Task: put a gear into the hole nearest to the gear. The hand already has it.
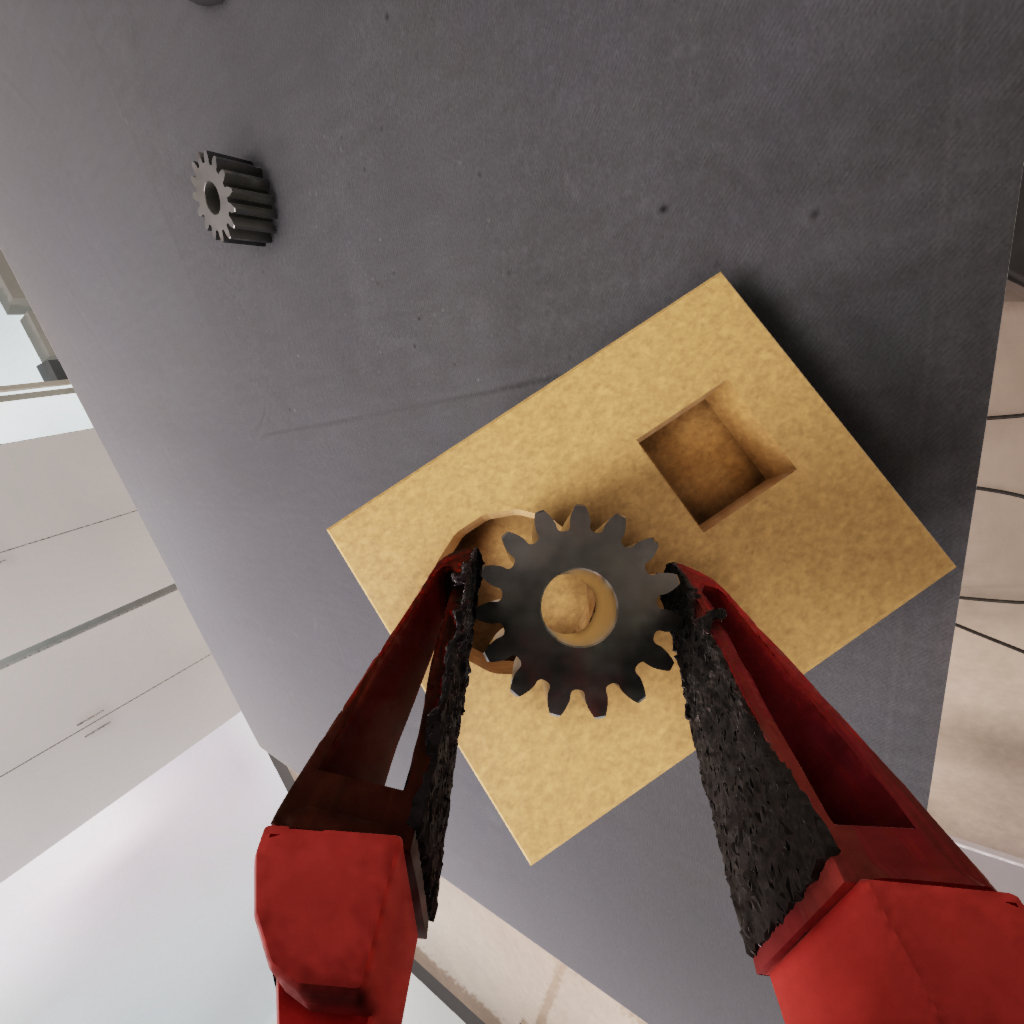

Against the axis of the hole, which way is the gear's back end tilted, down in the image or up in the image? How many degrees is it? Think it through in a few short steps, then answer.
Leading end at (566, 603)
20 mm back along its center line: (575, 606)
If it were straight, that would be at (575, 613)
The difference has a component of 7.0 px up in the image
At about 4.78 px/mm, that's 7.0 / 4.78 = 1.5 mm
Its back end leans asin(1.5 / 20) = 4° that way, so its leading end points down in the image
=> up, 4 deg
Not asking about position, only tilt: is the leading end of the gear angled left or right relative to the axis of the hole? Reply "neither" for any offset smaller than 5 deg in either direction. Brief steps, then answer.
Leading end at (566, 603)
20 mm back along its center line: (575, 606)
If it were straight, that would be at (575, 613)
The difference has a component of 0.9 px right
At about 4.71 px/mm, that's 0.9 / 4.71 = 0.2 mm
Its back end leans asin(0.2 / 20) = 1° that way, so its leading end points left
=> neither
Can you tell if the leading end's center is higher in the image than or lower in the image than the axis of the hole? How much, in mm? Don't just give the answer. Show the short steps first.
Leading end at (566, 603), hole at (513, 590)
Gap along the axis ≈ 5.6 mm
Pushed straight in, it lands at (564, 601)
Its miss has a component of 10.9 px down in the image
Scale that way ≈ 3.71 px/mm
Offset = 10.9 / 3.71 = 2.9 mm
=> lower, 2.9 mm
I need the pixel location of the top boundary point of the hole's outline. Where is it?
(513, 509)
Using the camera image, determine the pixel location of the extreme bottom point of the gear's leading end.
(567, 690)
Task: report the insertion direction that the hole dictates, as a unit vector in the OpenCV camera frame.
[0.03, 0.11, 0.99]
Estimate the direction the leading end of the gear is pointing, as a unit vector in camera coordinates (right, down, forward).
[0.02, 0.19, 0.98]
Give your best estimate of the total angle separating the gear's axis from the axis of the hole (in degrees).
4 deg
